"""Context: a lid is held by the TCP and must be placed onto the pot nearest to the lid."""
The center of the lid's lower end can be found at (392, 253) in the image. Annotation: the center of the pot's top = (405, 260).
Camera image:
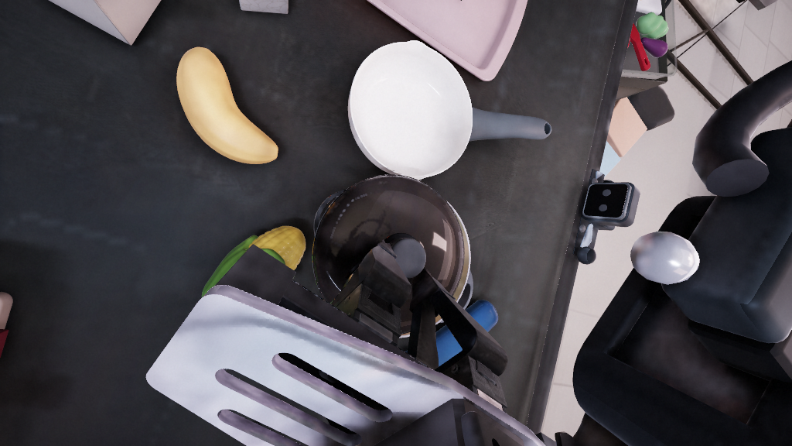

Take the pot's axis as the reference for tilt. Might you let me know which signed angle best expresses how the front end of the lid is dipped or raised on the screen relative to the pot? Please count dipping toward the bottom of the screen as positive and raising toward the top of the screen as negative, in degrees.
+2°
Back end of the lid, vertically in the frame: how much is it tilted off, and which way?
2°, up
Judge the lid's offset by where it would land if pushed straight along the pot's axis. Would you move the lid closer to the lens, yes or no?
No
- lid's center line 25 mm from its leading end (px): (405, 256)
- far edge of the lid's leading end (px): (457, 275)
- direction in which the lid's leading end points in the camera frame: [-0.35, 0.02, 0.94]
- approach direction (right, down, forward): [-0.34, -0.01, 0.94]
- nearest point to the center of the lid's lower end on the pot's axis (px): (407, 261)
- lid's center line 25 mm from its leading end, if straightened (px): (405, 258)
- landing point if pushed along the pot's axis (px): (391, 253)
